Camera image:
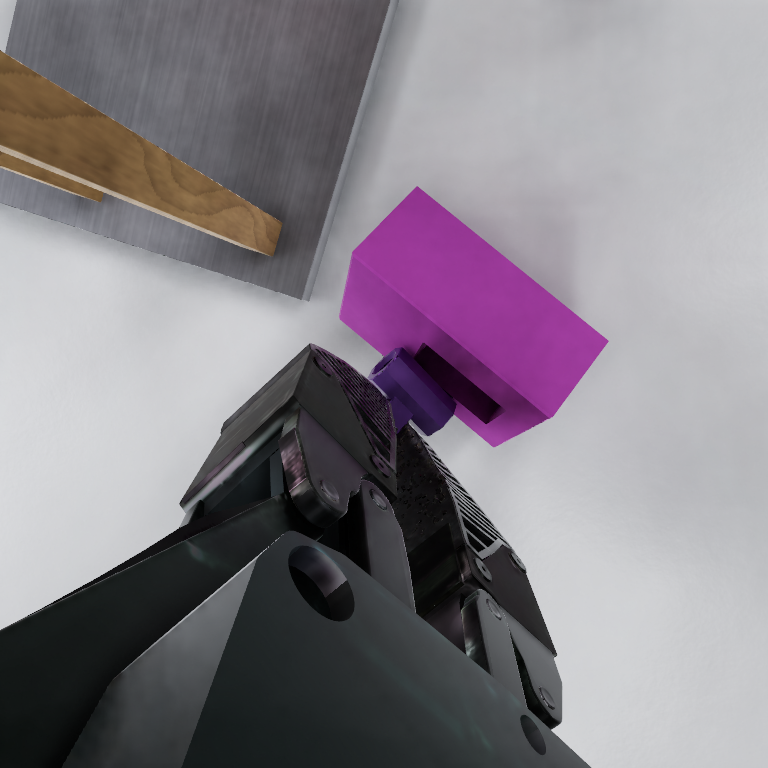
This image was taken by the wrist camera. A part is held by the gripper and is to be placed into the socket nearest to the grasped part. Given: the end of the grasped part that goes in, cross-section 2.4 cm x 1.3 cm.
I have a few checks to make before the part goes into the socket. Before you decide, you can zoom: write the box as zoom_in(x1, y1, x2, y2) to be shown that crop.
zoom_in(320, 200, 580, 460)
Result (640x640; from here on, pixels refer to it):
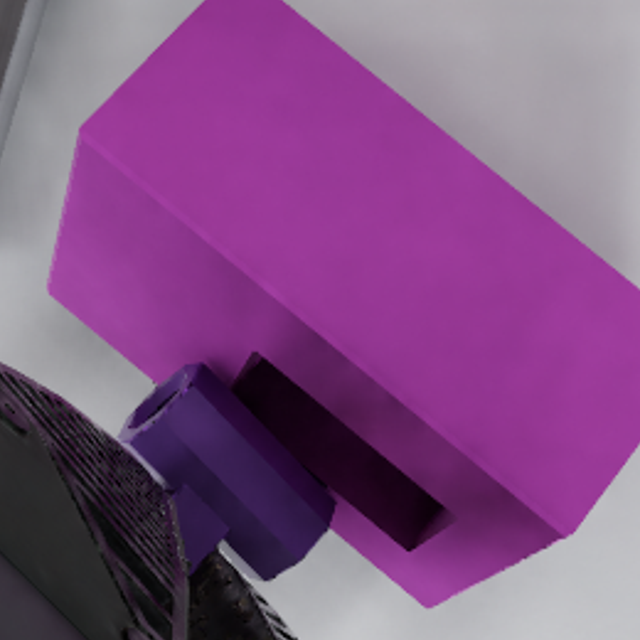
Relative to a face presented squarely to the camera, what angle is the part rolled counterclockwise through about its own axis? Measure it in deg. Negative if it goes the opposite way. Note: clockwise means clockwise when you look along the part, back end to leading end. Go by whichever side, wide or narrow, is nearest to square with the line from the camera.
-16
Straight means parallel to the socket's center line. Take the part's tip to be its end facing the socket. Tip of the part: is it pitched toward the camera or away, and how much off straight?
Toward, 5°
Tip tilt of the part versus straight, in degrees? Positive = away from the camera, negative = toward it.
-5°
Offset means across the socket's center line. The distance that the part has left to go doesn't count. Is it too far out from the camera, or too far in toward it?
Too far out from the camera, 7.3 mm.
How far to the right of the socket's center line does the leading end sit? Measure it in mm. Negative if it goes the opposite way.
-8.1
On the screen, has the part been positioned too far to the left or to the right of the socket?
It has been positioned too far to the left.
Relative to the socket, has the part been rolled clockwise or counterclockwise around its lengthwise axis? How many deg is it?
Clockwise, 18°
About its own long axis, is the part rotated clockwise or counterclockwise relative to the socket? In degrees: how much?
Clockwise, 18°
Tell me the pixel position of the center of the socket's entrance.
(334, 455)
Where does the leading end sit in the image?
(262, 433)
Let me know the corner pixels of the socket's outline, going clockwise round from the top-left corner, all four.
(254, 349), (459, 519), (408, 552), (223, 398)
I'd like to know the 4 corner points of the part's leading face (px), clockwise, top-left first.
(182, 363), (206, 360), (343, 504), (314, 501)
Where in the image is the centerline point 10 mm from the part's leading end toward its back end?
(207, 494)
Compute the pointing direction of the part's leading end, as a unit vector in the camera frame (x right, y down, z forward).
[0.66, -0.72, 0.20]
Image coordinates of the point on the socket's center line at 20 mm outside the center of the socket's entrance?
(227, 586)
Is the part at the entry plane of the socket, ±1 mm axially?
Yes
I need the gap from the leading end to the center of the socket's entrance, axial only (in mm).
0.8 mm
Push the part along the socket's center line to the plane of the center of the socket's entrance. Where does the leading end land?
(266, 428)
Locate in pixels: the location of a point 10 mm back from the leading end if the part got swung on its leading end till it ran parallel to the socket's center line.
(210, 494)
